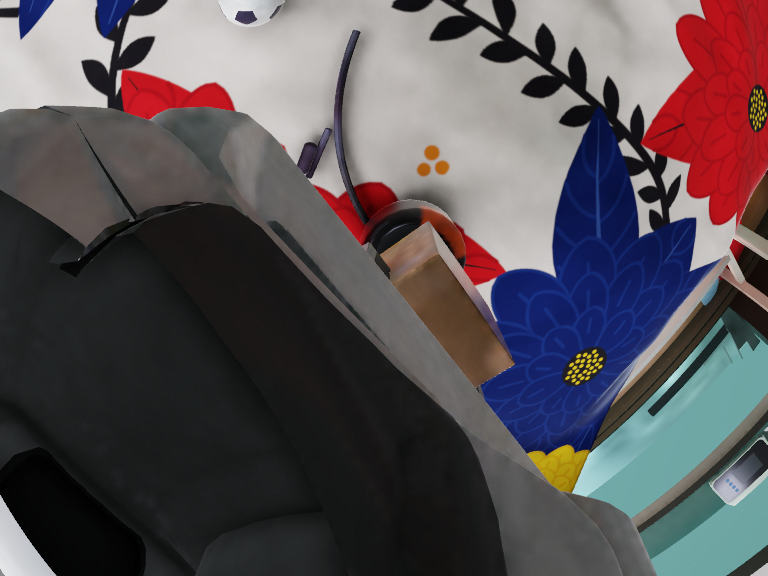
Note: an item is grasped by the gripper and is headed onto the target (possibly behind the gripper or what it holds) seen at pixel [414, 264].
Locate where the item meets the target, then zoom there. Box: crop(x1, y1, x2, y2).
crop(290, 150, 550, 410)
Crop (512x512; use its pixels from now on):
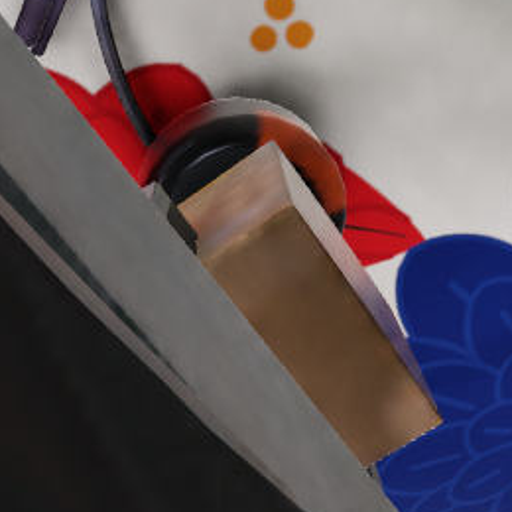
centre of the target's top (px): (244, 225)
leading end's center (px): (245, 287)
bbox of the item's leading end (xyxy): [94, 138, 391, 414]
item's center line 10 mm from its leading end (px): (246, 302)
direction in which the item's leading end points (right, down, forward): [0.05, -0.38, 0.93]
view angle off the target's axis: 27°
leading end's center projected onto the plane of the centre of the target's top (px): (238, 259)
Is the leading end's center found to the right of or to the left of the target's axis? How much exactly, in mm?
left, 4.6 mm
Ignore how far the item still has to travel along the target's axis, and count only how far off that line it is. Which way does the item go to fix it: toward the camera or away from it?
Toward the camera, 10.2 mm.
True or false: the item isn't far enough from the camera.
False
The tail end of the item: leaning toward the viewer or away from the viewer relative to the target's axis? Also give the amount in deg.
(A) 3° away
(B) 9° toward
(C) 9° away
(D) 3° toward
B
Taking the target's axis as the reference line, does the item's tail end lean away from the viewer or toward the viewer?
toward
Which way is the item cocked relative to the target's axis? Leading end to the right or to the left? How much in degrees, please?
right, 4°
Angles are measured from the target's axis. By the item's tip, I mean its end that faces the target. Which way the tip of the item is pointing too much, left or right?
It points too much to the right.
